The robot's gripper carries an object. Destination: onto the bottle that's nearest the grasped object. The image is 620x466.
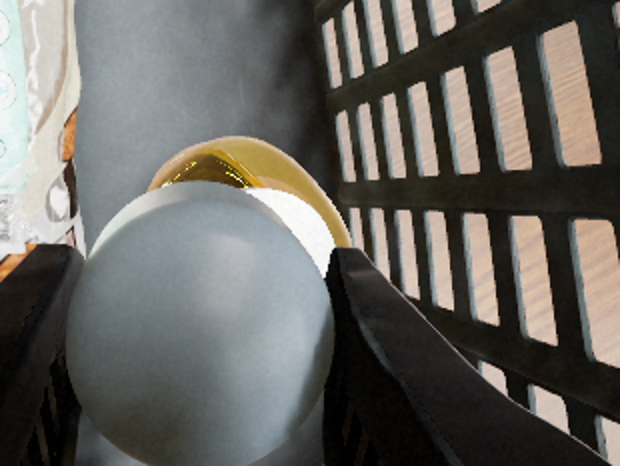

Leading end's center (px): [197, 294]
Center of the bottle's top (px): [263, 265]
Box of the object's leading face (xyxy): [83, 181, 308, 407]
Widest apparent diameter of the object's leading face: 230 px
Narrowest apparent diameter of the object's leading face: 223 px
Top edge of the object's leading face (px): [198, 180]
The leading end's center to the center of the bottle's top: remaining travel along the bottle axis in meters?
Unclear from nearly end-on: roughly 0.0160 to 0.0300 m. A side view would settle it.
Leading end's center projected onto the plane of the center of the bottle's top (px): [195, 275]
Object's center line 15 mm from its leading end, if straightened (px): [198, 310]
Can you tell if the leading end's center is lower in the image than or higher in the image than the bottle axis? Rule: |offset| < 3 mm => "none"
none
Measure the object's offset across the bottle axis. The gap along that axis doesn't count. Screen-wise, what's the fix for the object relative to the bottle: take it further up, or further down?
Take it further up on the screen.
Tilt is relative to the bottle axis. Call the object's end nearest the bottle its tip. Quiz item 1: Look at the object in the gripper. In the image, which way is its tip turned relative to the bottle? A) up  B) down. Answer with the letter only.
A
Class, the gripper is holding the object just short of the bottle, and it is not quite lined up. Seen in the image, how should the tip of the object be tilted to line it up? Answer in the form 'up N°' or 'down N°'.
down 6°
